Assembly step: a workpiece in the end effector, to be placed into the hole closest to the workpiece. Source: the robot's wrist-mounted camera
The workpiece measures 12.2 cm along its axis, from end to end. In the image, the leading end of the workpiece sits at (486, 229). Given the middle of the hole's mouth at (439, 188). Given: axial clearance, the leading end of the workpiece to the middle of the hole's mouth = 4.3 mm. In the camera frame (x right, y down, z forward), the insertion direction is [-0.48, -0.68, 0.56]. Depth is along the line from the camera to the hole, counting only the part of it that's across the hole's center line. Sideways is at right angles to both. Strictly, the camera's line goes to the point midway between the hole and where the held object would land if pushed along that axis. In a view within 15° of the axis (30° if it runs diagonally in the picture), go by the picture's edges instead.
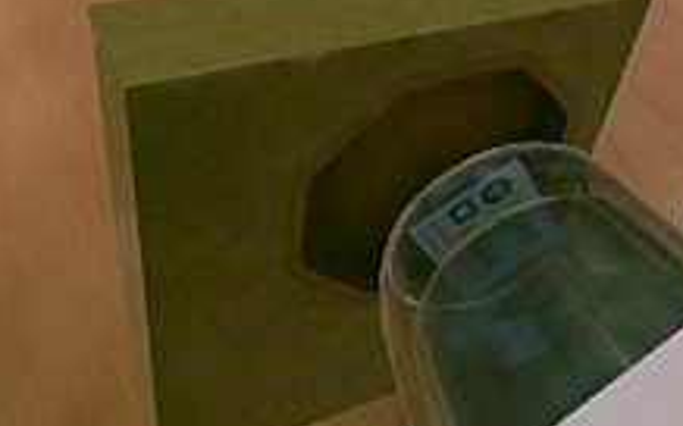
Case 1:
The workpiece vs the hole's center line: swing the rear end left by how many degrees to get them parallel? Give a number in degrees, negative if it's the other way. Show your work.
Leading end at (486, 229)
30 mm back along its center line: (559, 338)
If it were straight, that would be at (564, 341)
The difference has a component of 3.0 px left
At about 5.33 px/mm, that's 3.0 / 5.33 = 0.6 mm
Its rear end leans asin(0.6 / 30) = 1° that way, so its leading end points right
Answer: -1

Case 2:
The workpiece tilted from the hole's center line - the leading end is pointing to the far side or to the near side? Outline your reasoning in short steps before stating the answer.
Leading end at (486, 229)
30 mm back along its center line: (559, 338)
If it were straight, that would be at (564, 341)
The difference has a component of 5.1 px to the near side
At about 2.04 px/mm, that's 5.1 / 2.04 = 2.5 mm
Its rear end leans asin(2.5 / 30) = 5° that way, so its leading end points to the far side
Answer: far side

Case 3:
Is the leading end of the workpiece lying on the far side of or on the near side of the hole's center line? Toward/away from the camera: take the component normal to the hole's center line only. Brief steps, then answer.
Leading end at (486, 229), hole at (439, 188)
Gap along the axis ≈ 4.3 mm
Pushed straight in, it lands at (475, 214)
Its miss has a component of 42.3 px to the far side
Scale that way ≈ 2.67 px/mm
Offset = 42.3 / 2.67 = 15.8 mm
Answer: far side
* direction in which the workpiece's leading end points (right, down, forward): [-0.44, -0.64, 0.62]
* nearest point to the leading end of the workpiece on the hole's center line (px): (449, 203)
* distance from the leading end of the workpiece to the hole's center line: 16.1 mm
